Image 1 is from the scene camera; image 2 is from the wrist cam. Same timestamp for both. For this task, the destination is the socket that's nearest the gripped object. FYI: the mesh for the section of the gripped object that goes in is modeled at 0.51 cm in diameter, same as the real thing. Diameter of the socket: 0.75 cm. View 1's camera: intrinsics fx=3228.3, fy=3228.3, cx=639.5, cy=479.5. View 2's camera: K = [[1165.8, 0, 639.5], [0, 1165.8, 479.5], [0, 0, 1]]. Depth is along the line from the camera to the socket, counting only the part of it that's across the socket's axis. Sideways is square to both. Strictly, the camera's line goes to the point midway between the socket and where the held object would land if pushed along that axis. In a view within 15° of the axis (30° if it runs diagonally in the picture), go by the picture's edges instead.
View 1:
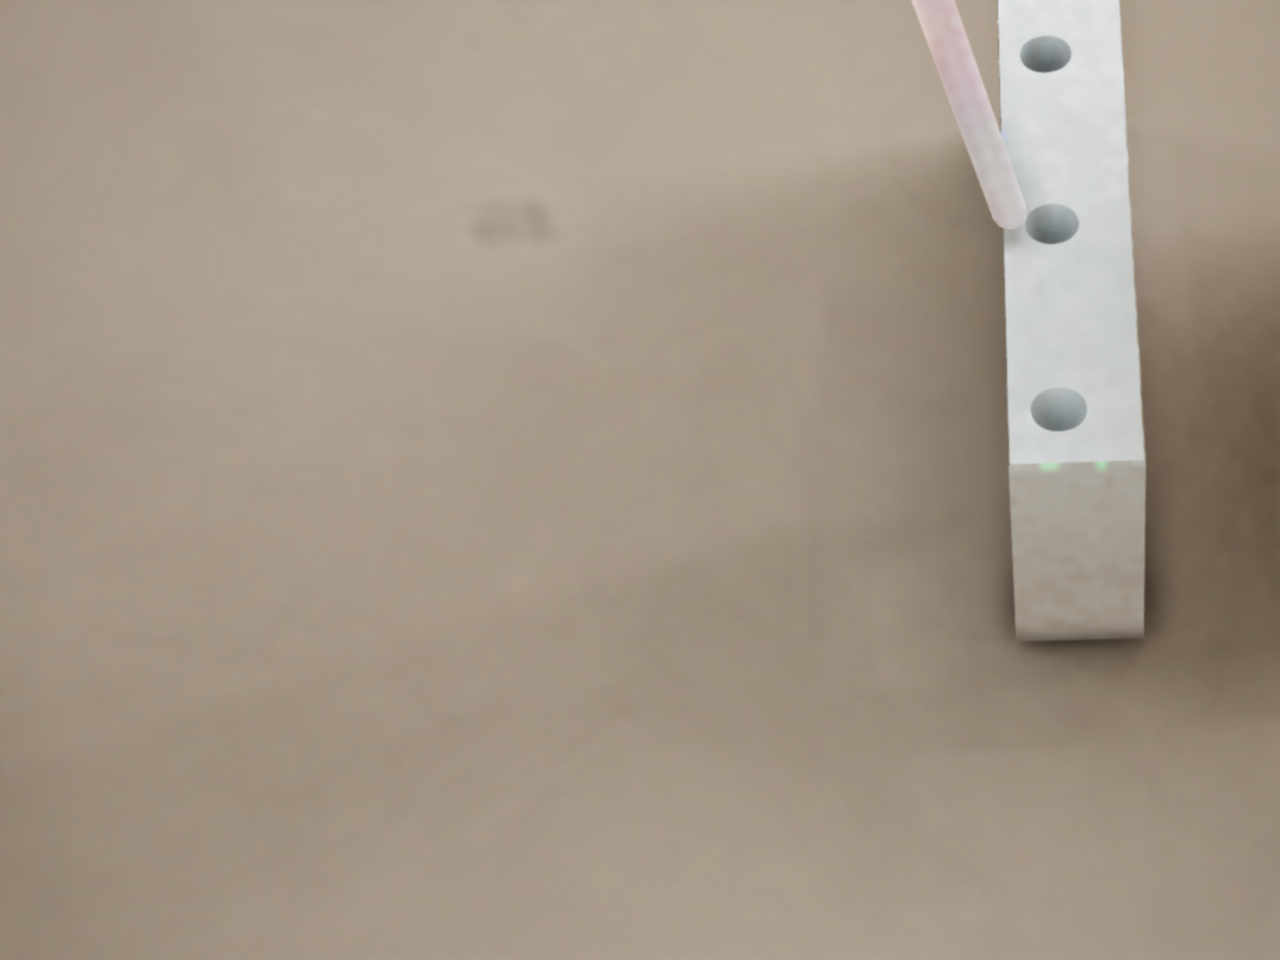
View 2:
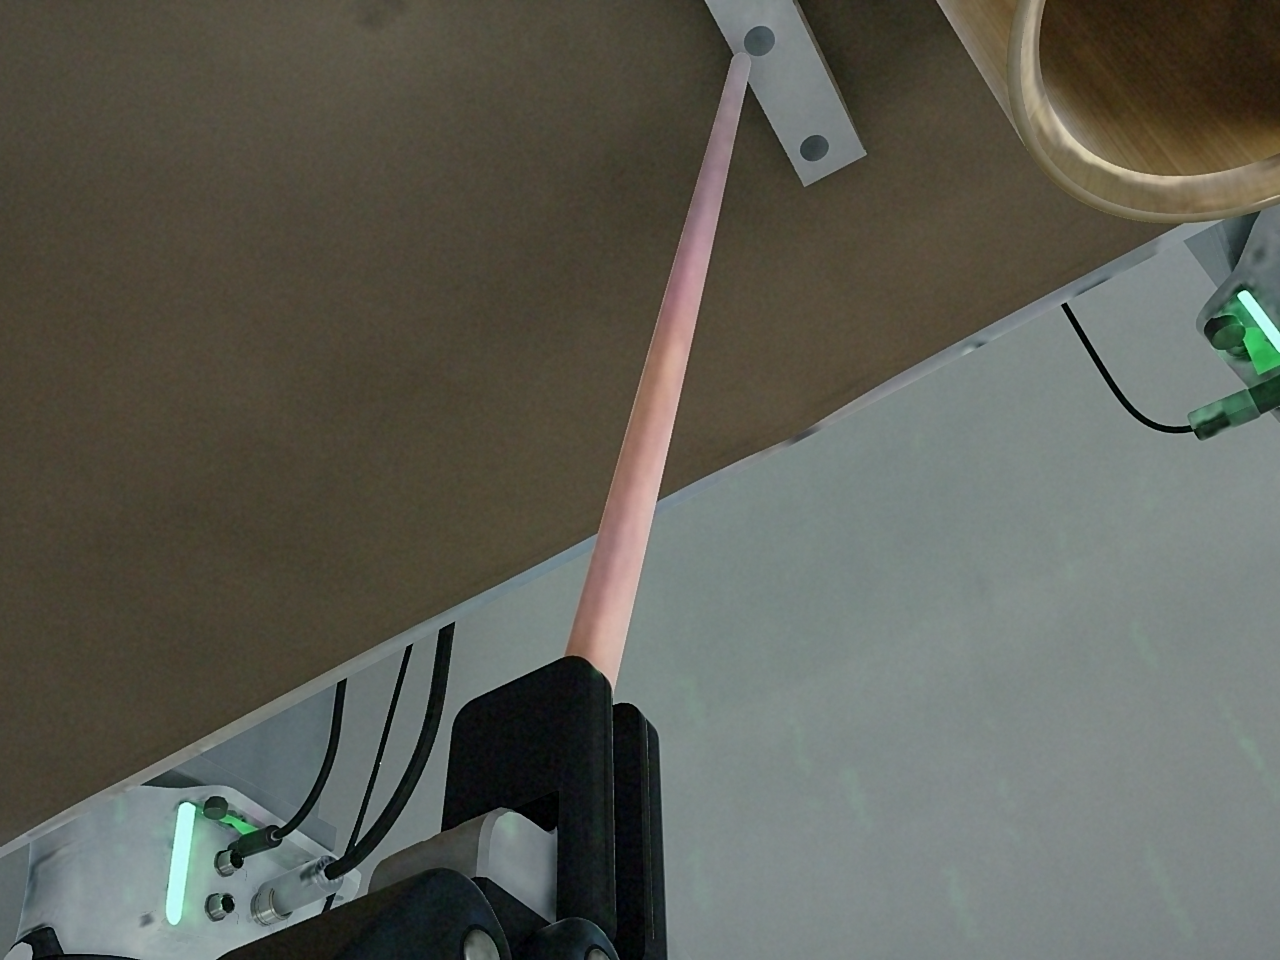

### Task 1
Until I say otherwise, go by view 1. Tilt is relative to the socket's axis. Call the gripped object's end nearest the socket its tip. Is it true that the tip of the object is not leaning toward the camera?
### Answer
No

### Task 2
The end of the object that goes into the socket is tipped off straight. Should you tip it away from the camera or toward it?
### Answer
away

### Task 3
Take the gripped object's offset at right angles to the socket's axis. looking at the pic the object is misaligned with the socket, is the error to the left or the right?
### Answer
to the left

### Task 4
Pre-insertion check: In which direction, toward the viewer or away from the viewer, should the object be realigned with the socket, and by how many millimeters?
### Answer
Away from the viewer, 1.0 mm

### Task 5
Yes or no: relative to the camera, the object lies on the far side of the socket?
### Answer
No

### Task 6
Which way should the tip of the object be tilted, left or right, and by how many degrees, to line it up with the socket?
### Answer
Left, 13 degrees
